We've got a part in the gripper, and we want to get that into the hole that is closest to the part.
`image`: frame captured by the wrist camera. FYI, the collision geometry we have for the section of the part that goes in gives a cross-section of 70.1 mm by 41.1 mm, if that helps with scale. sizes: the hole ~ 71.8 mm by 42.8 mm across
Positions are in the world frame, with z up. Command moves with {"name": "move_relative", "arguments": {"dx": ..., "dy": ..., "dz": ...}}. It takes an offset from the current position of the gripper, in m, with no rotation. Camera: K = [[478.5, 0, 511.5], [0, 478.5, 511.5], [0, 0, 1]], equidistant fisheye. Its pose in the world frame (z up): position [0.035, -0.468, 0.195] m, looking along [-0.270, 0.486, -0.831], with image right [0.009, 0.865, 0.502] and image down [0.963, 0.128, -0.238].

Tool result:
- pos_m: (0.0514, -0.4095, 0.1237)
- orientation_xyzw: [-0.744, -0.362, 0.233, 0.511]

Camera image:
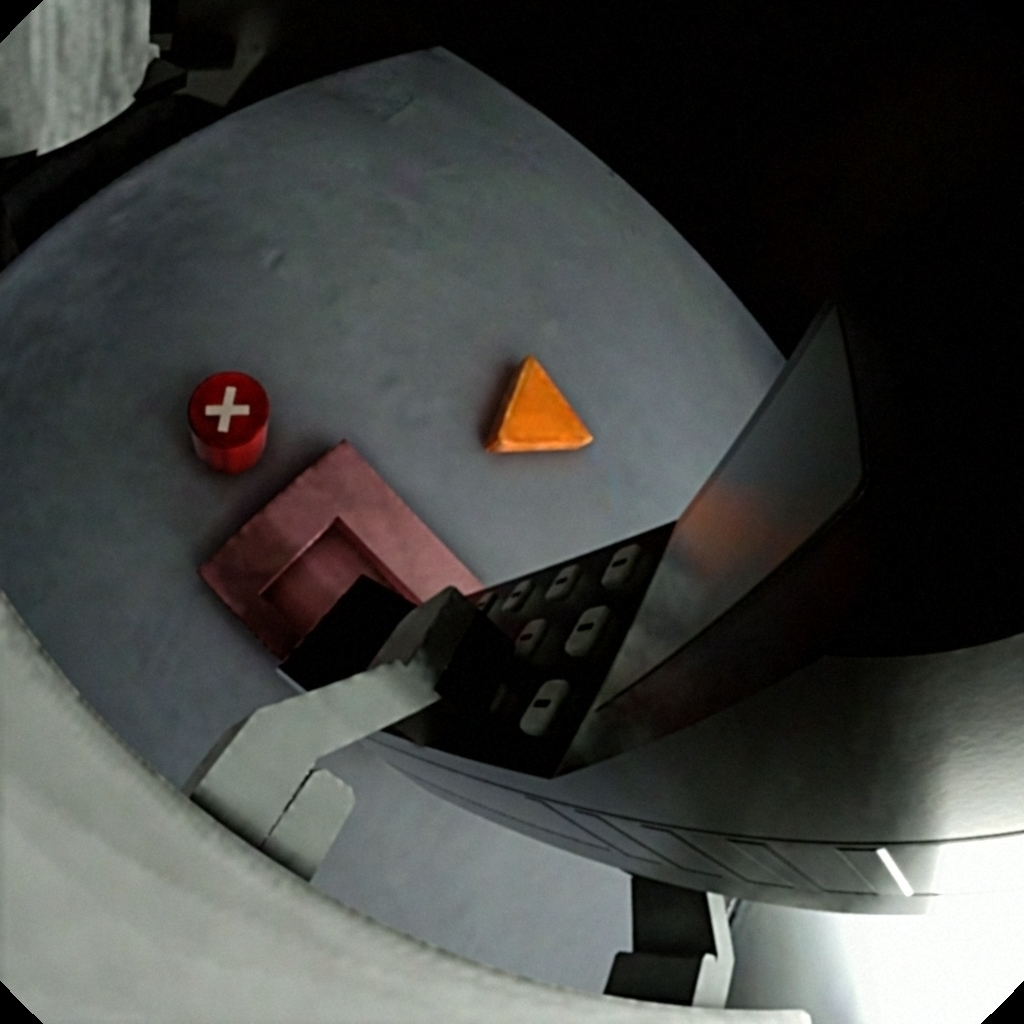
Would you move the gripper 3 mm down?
{"name": "move_relative", "arguments": {"dx": 0.0000, "dy": 0.0000, "dz": -0.0030}}

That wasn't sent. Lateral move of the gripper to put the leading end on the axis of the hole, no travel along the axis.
{"name": "move_relative", "arguments": {"dx": -0.0252, "dy": -0.0055, "dz": 0.0000}}
